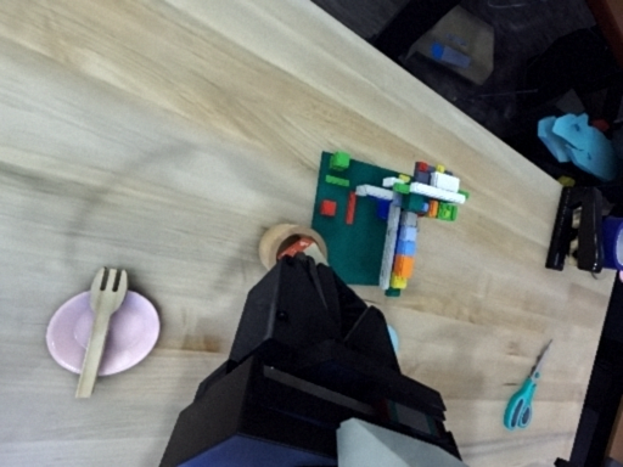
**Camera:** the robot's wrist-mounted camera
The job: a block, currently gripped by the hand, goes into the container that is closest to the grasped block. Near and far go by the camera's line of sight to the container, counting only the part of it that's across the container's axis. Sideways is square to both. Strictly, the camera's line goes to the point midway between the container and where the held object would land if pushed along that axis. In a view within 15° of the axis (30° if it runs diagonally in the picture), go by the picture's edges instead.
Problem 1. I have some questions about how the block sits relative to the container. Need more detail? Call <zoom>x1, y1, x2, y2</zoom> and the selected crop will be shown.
<zoom>250, 180, 380, 310</zoom>
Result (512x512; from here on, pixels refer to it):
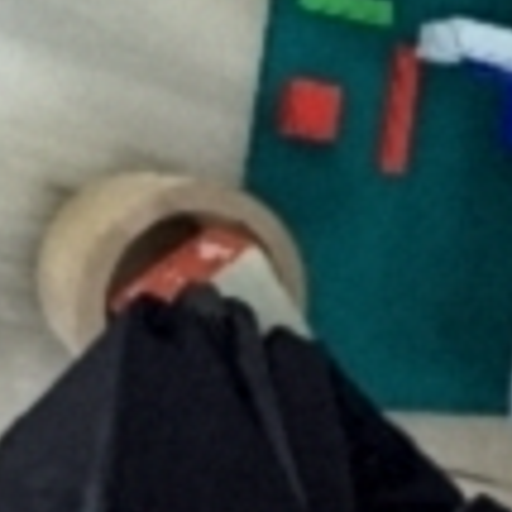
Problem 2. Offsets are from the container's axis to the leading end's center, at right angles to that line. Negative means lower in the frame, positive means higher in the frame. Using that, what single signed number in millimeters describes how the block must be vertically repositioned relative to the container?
+3 mm
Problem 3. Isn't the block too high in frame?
No
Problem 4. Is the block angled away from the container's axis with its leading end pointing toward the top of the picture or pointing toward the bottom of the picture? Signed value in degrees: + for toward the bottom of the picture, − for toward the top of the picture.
0
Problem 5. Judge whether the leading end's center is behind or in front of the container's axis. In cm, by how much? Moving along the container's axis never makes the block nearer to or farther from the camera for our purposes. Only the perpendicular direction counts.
0.0 cm
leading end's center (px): x=192, y=315
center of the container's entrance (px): x=197, y=304
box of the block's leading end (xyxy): [107, 228, 271, 402]
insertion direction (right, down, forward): [-0.36, -0.08, 0.93]
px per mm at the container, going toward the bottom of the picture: 4.2
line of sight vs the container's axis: 21°
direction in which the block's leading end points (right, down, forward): [-0.37, -0.08, 0.93]
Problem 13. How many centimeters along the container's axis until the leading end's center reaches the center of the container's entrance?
Hard to tell at this size: probably 0 to 2.1 cm. A closer look would settle it.
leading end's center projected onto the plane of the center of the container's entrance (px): x=190, y=314
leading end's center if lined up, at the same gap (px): x=199, y=305
